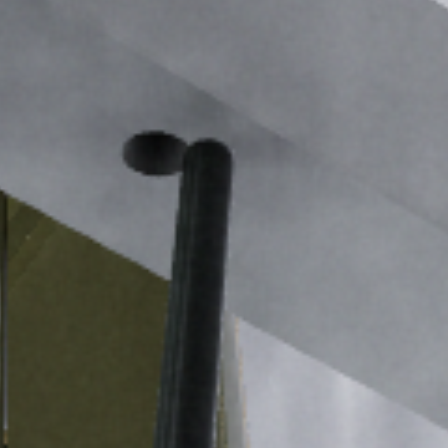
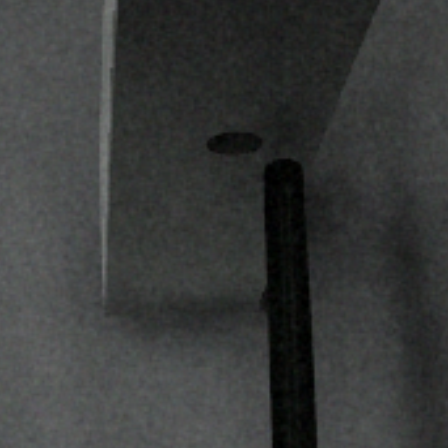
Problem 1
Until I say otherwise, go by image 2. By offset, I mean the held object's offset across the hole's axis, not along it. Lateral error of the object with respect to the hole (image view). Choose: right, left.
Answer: Right

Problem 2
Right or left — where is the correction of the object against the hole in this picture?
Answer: Left

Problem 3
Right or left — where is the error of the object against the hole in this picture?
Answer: Right

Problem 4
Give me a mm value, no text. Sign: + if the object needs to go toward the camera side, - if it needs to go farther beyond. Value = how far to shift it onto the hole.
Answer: 2

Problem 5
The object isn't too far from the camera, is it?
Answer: Yes, it is.

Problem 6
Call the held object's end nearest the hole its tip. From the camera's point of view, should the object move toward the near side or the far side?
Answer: Toward the near side.
